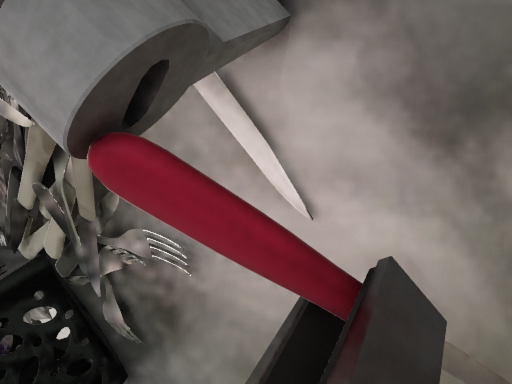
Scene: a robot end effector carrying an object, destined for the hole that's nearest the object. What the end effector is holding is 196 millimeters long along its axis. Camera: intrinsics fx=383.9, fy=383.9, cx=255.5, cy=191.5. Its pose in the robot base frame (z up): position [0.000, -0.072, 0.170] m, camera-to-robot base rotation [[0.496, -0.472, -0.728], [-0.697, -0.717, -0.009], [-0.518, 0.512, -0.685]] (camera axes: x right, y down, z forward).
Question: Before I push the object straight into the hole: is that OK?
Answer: Not yet. Swing the object's rear end 13.8 degrees left and 17.2 degrees closer to the camera, pivoting on its leading end. Move the object 1.54 cm right and 0.22 cm farther from the camera. Then guide it straight in.
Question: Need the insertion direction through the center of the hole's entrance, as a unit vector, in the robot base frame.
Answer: [0.00, 1.00, 0.00]
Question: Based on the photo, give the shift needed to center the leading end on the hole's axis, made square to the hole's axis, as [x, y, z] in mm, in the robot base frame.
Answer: [7.3, 0.0, -13.7]
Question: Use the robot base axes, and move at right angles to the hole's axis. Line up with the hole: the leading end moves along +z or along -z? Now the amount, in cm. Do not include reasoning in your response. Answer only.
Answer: -z, 1.37 cm
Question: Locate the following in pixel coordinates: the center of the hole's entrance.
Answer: (144, 96)
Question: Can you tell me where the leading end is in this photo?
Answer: (91, 144)
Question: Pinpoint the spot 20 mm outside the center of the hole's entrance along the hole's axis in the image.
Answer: (207, 161)
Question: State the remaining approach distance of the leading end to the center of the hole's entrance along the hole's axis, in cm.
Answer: 0.09 cm
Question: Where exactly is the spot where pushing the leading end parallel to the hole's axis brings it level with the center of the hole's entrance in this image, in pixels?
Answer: (88, 141)
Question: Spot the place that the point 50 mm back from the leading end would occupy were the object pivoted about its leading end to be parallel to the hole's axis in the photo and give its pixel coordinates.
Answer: (255, 313)
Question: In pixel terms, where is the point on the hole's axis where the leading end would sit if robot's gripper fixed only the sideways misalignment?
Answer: (147, 99)
